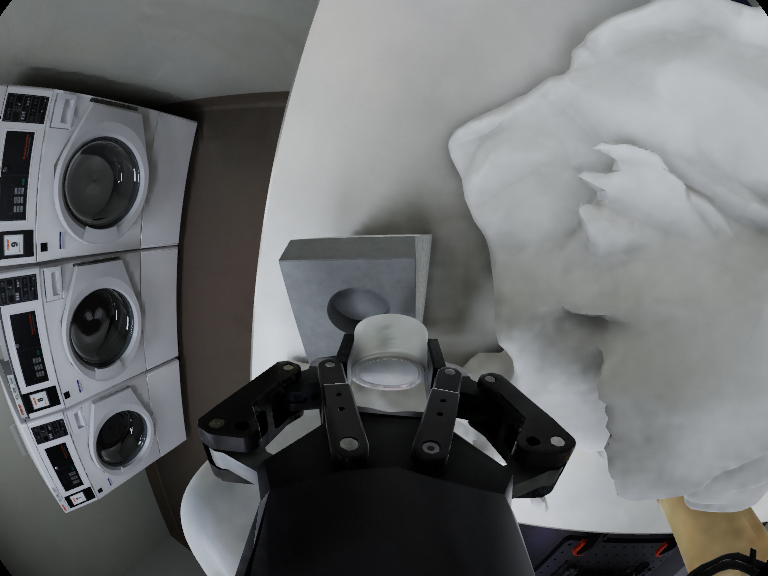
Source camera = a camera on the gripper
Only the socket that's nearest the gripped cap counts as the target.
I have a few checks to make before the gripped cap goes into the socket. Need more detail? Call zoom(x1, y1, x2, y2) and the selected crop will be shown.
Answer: zoom(300, 210, 560, 470)
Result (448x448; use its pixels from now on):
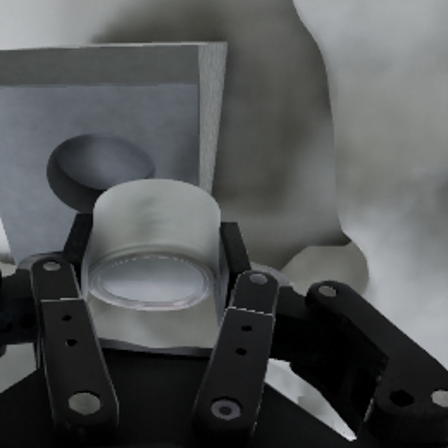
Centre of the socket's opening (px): (101, 178)
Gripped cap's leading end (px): (157, 217)
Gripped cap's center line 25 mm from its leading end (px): (154, 280)
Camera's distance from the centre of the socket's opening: 22.8 cm
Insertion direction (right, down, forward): [0.05, -0.60, 0.80]
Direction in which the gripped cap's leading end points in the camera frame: [0.05, -0.73, 0.68]
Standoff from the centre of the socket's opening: 32 mm
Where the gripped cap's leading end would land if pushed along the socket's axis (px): (159, 158)
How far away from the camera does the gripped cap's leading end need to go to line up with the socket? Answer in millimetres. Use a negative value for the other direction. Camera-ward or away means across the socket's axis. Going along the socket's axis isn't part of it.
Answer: 14
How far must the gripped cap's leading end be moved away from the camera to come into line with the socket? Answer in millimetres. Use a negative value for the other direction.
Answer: 14
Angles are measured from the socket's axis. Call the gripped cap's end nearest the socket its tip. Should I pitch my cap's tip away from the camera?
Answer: Yes.
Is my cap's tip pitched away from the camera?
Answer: No.
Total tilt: 9 degrees
